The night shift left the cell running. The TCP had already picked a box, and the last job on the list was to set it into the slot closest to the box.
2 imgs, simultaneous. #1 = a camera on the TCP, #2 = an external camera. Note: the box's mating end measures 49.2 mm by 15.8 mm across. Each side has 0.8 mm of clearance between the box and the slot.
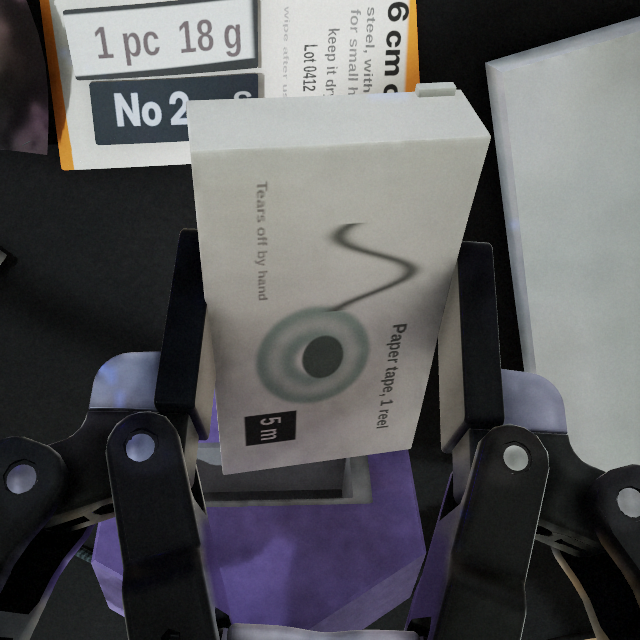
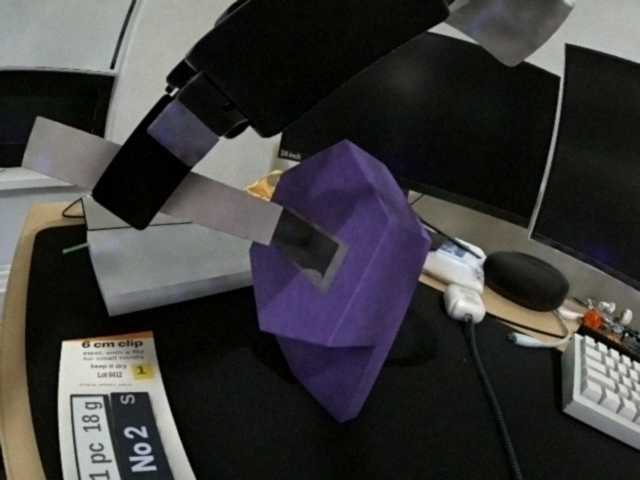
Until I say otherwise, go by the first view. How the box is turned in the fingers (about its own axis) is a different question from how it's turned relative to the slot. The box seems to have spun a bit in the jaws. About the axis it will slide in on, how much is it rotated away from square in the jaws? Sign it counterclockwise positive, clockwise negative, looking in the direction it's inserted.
13.0°

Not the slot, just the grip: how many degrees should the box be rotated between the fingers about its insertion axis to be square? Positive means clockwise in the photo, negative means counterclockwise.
13.0°

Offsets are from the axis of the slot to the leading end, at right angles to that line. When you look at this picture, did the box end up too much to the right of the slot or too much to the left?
right

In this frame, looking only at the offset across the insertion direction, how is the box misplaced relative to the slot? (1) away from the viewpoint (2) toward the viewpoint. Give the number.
2

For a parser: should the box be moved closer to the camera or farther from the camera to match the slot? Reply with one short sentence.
It should be moved farther from the camera.

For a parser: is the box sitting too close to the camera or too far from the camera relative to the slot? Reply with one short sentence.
It is too close to the camera.

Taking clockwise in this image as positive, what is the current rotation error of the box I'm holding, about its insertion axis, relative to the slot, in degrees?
-7.8°

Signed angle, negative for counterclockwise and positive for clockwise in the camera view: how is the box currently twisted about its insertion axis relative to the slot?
-7.8°

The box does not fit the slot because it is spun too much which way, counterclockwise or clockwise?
counterclockwise
